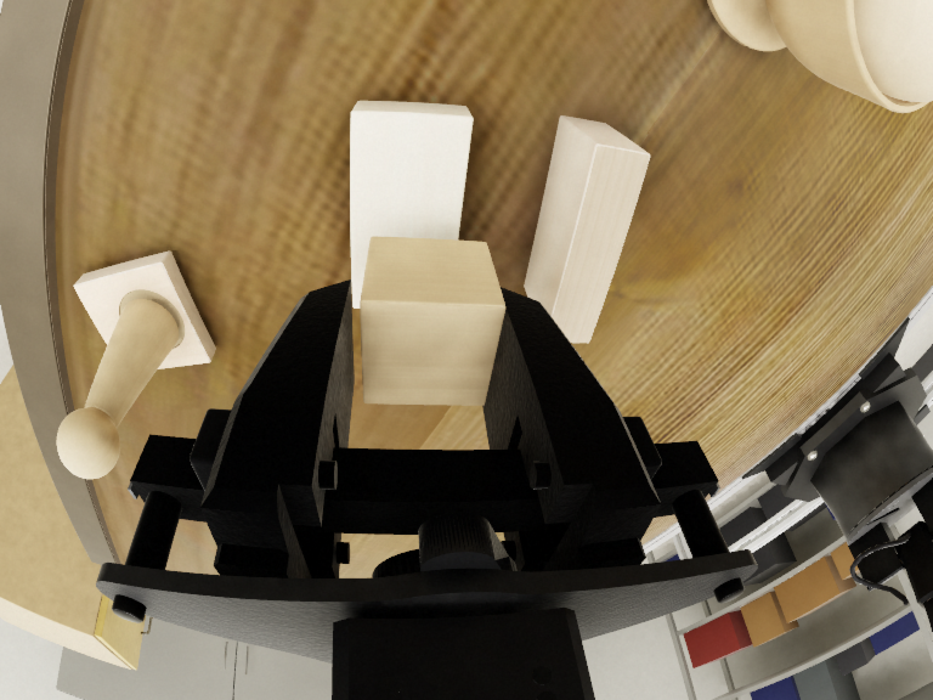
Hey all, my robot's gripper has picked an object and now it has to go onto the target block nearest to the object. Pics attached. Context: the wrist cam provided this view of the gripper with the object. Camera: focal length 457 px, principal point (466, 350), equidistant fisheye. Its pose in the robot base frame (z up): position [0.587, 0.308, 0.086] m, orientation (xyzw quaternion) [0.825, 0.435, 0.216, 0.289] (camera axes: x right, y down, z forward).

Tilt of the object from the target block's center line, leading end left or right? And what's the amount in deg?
0 degrees
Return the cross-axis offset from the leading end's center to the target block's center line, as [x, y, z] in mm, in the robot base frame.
[-11.7, 2.3, 0.0]
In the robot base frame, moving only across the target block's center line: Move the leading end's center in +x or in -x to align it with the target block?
-x
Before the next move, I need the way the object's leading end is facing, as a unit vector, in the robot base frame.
[0.02, -0.01, -1.00]
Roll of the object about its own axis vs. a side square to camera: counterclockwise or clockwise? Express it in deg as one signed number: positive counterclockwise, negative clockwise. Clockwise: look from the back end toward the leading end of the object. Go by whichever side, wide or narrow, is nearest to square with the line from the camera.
-6
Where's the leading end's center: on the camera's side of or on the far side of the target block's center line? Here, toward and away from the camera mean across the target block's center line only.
far side
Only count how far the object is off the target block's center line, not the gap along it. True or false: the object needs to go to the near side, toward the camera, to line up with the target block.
True
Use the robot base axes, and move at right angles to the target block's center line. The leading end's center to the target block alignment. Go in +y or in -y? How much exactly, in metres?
+y, 0.0023 m
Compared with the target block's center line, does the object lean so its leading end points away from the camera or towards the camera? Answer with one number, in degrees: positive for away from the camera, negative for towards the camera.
+1
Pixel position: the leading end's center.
(425, 286)
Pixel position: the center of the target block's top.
(405, 221)
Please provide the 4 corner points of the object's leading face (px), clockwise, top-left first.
(370, 235), (487, 240), (472, 331), (370, 328)
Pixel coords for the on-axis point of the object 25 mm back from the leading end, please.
(428, 350)
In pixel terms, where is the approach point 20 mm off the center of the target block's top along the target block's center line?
(404, 258)
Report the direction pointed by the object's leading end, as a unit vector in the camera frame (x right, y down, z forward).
[-0.10, -0.65, 0.75]
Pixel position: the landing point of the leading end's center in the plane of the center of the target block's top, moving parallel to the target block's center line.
(423, 256)
